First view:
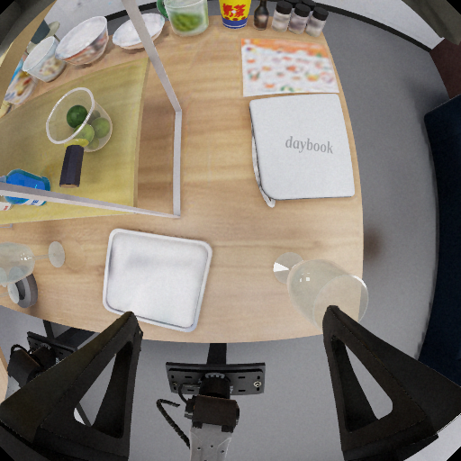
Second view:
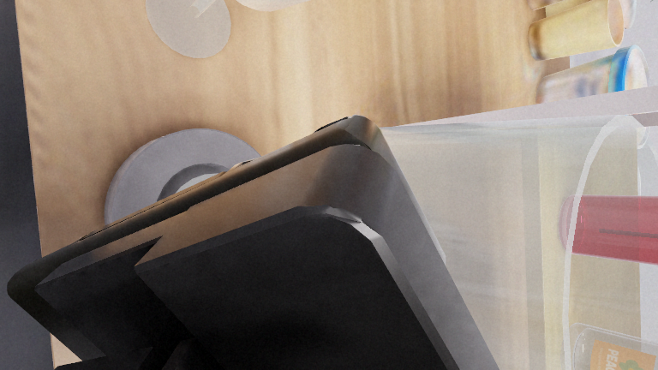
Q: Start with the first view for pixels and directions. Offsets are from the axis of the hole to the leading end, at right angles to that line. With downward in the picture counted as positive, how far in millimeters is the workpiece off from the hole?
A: +5.8 mm
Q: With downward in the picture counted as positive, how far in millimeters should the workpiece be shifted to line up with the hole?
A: -5.8 mm
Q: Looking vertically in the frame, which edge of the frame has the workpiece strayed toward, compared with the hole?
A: The bottom edge
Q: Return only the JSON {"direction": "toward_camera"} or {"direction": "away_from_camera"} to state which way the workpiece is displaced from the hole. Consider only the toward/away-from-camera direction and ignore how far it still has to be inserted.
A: {"direction": "toward_camera"}
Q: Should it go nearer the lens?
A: No
